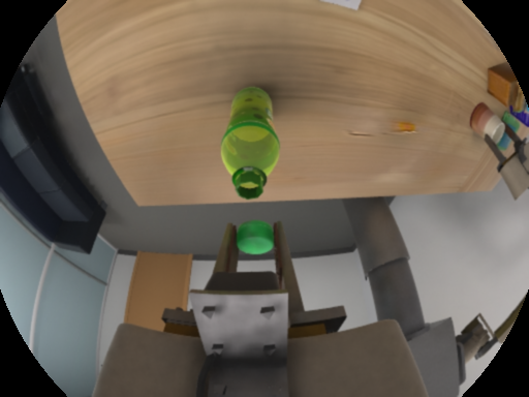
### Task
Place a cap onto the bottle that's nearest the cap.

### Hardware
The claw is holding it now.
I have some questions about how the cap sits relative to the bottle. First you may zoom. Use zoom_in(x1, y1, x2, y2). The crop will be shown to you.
zoom_in(210, 160, 320, 270)
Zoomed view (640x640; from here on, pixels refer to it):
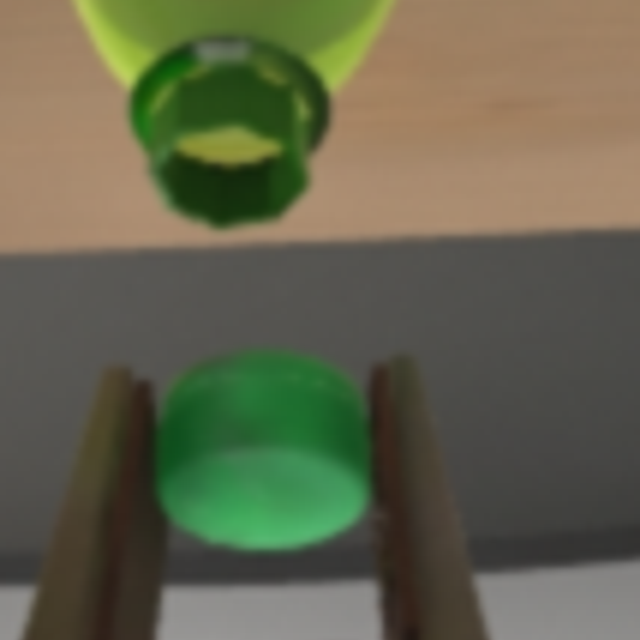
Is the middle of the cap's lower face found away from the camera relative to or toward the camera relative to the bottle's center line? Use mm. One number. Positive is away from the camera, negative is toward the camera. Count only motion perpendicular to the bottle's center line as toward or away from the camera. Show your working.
Leading end at (264, 411), bottle at (228, 178)
Gap along the axis ≈ 32.1 mm
Pushed straight on, it lands at (262, 236)
Its miss has a component of 58.6 px away from the camera
Scale that way ≈ 4.22 px/mm
Offset = 58.6 / 4.22 = 13.9 mm
Final answer: 13.9
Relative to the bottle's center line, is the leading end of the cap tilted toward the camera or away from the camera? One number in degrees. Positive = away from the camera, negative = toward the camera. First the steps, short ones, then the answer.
Leading end at (264, 411)
10 mm back along its center line: (263, 471)
If it were straight, that would be at (265, 473)
The difference has a component of 1.9 px toward the camera
At about 3.31 px/mm, that's 1.9 / 3.31 = 0.6 mm
Its rear end leans asin(0.6 / 10) = 3° that way, so its leading end points away from the camera
Final answer: 3
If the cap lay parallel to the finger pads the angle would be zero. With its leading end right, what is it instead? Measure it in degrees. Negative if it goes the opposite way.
1
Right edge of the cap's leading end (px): (365, 412)
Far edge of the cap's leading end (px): (263, 463)
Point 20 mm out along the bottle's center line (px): (227, 284)
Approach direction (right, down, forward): [-0.04, -0.77, 0.64]
